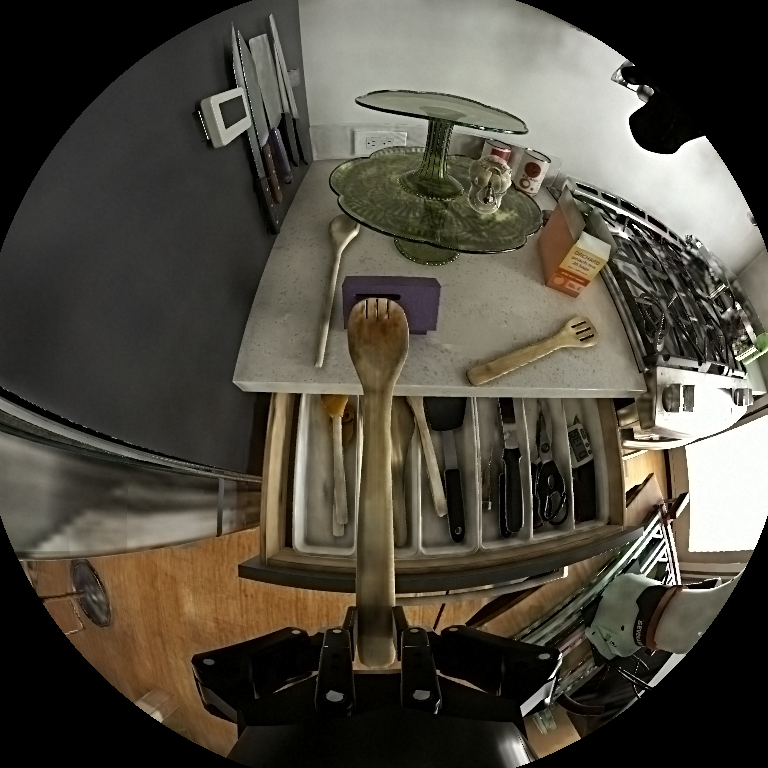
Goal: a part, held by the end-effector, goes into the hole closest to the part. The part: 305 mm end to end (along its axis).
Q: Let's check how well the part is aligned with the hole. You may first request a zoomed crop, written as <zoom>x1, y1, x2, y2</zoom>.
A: <zoom>290, 260, 490, 460</zoom>
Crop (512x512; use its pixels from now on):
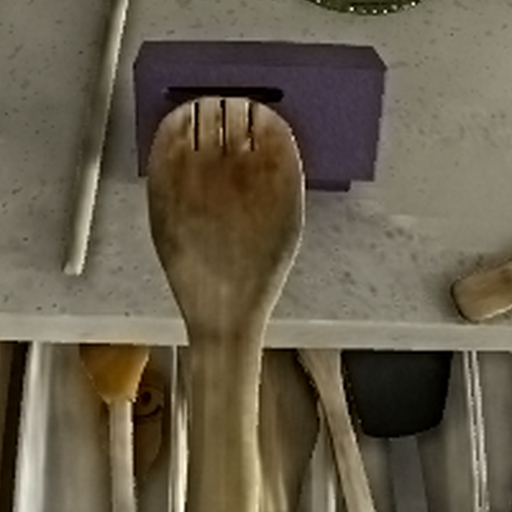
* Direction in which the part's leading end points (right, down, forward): [-0.01, -0.85, 0.52]
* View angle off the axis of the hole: 19 deg

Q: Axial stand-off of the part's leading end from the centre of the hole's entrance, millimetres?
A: Unclear from this far: about 0 to 29 mm. A closer look would settle it.
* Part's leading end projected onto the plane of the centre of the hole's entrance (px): (223, 96)
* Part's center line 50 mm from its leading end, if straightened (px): (221, 149)

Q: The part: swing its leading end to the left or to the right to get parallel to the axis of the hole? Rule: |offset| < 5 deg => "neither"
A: neither

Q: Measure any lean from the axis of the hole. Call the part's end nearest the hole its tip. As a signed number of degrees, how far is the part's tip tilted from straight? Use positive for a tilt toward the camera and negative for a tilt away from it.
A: +22°

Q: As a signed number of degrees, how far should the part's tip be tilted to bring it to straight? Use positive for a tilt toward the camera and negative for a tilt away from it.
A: -22°
